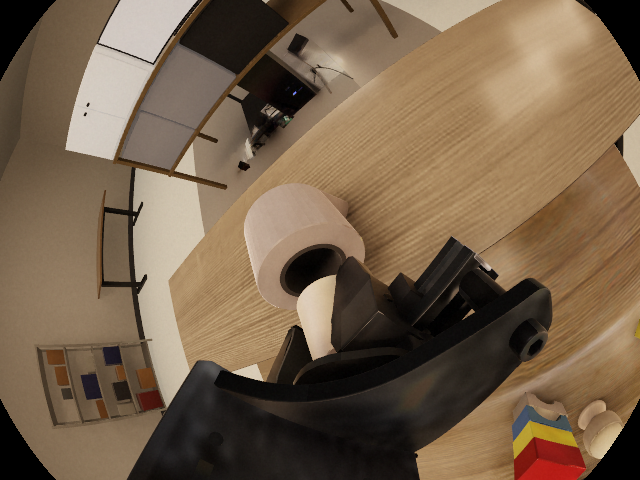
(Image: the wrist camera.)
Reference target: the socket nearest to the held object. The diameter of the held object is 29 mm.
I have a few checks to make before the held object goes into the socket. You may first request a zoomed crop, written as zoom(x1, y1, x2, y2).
zoom(260, 200, 400, 340)
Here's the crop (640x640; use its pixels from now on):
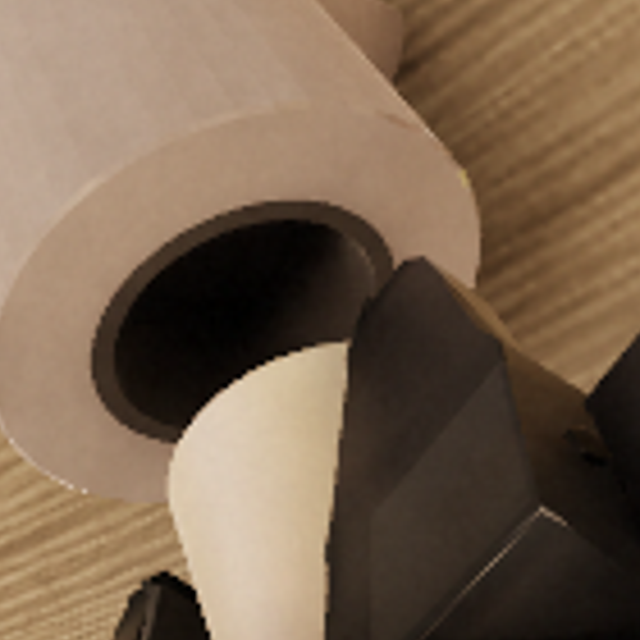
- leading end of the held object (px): (317, 457)
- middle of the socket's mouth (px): (249, 332)
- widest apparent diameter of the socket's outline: 280 px
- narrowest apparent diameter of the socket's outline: 185 px
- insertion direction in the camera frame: [-0.37, -0.57, 0.73]
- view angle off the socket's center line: 48.9 degrees
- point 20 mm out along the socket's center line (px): (323, 470)
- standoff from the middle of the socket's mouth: 20 mm
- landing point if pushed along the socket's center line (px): (242, 318)
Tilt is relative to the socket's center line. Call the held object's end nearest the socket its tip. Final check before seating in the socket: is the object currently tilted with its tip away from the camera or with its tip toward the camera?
It is tilted with its tip 6.4° away from the camera.
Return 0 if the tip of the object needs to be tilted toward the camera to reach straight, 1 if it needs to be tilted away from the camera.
0
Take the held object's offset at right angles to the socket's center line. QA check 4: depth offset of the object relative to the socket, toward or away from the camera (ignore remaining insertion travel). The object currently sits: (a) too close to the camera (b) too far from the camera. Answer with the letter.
a
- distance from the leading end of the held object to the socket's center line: 2 mm
